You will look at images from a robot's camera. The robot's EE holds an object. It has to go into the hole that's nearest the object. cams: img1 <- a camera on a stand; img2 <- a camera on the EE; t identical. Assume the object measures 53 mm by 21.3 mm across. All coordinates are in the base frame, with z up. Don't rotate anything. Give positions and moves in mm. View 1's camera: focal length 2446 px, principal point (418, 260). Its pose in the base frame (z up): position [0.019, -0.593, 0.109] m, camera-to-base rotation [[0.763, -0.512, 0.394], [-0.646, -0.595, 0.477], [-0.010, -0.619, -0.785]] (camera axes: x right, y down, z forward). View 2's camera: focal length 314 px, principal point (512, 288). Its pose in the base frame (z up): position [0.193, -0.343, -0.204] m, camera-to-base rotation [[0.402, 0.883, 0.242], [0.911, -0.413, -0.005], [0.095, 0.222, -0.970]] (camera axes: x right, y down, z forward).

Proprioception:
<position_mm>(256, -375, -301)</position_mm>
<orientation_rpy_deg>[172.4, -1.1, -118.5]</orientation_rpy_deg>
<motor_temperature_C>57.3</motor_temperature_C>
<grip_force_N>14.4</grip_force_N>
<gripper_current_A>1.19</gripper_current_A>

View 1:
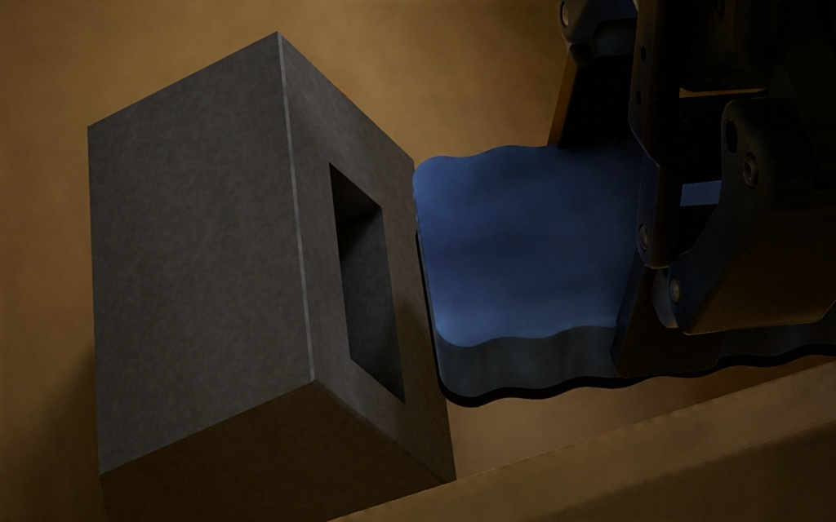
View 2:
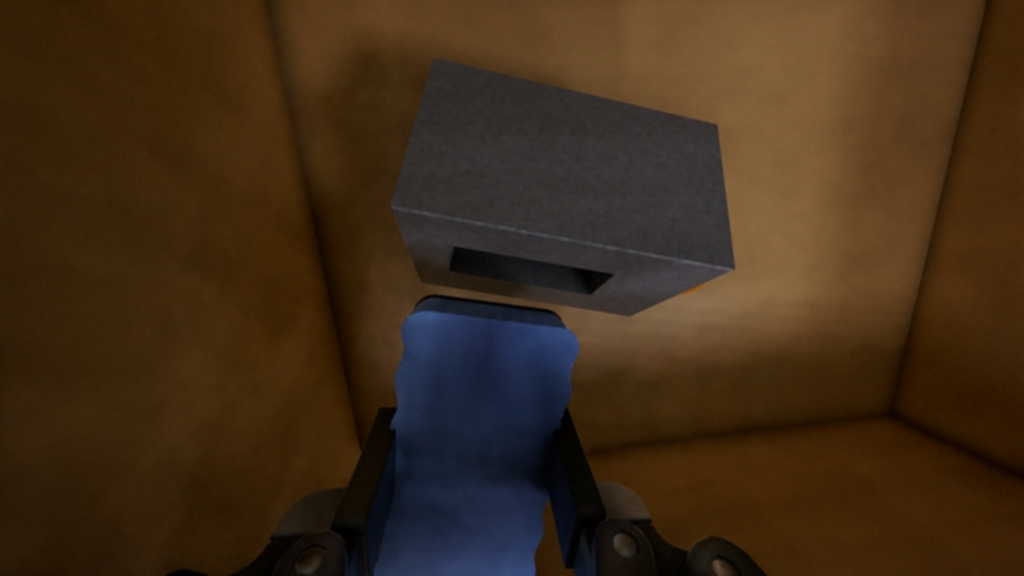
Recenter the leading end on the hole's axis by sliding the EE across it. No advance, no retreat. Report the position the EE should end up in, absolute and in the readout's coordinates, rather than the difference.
(262, -368, -303)
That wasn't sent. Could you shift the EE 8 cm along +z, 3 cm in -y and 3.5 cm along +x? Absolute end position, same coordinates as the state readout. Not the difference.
(291, -405, -221)
